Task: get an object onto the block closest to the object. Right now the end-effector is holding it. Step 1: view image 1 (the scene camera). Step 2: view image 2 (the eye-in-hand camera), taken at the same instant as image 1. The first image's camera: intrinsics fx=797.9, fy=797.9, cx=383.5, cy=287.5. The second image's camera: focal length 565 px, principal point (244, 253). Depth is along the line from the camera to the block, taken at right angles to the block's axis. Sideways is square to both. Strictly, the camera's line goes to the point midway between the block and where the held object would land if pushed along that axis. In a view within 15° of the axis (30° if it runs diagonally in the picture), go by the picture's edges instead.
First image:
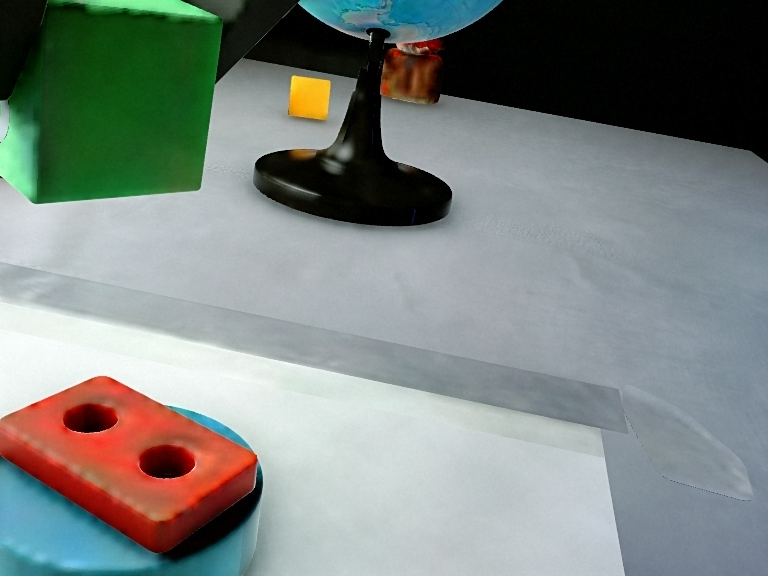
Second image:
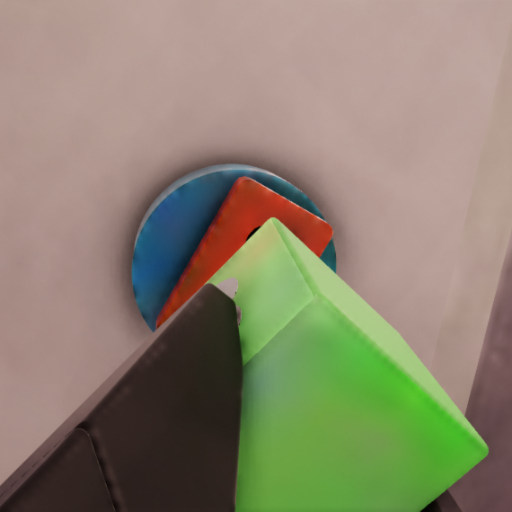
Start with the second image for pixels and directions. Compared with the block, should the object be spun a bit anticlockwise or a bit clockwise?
anticlockwise
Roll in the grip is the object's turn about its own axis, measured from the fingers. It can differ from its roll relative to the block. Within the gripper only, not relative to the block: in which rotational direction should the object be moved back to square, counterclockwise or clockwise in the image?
Counterclockwise
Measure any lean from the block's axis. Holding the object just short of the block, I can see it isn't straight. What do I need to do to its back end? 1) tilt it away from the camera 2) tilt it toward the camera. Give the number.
2
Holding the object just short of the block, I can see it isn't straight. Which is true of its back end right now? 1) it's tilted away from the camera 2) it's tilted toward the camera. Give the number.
1
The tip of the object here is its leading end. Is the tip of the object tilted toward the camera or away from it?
toward
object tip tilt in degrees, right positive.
4
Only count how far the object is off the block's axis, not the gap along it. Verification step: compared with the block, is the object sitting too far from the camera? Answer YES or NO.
NO
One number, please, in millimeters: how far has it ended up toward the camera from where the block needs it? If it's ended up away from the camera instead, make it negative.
+8.9 mm
